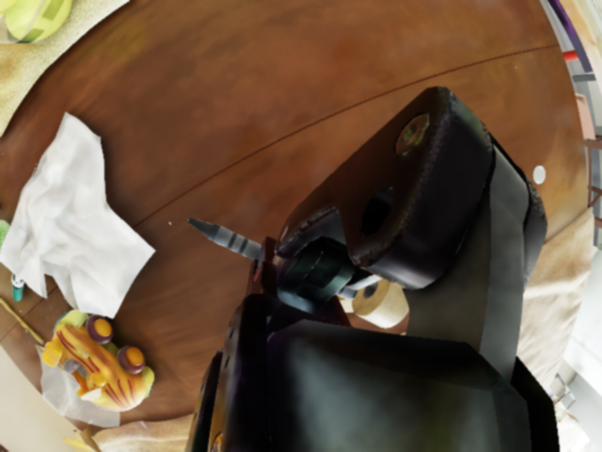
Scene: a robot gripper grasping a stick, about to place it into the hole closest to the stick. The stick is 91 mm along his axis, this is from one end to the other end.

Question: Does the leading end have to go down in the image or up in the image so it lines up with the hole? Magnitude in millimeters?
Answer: up, 6.9 mm
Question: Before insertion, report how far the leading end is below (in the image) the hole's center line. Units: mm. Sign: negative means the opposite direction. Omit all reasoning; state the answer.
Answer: 6.9
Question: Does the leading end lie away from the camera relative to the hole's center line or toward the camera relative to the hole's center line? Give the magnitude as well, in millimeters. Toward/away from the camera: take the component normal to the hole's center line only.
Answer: toward, 4.5 mm
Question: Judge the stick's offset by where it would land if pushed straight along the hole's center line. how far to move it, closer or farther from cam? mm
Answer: farther, 4.5 mm
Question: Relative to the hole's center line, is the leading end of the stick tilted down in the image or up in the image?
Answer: up
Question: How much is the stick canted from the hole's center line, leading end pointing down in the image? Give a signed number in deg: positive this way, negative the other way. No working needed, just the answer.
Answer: -6
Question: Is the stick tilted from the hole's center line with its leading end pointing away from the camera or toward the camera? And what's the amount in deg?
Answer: away, 1 degree
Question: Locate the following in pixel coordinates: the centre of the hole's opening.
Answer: [370, 288]
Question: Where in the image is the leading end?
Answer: [354, 294]
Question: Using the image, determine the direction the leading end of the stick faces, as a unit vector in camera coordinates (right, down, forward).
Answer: [0.87, 0.43, 0.24]
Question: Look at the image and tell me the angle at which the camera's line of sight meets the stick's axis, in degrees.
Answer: 59 degrees
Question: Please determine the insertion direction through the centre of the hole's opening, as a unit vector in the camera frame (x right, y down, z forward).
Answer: [0.83, 0.52, 0.21]
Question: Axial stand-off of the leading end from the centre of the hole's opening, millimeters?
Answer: 10.4 mm
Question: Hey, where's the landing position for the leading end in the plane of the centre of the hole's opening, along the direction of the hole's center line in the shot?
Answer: [368, 301]
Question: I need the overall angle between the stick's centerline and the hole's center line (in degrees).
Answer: 6 degrees
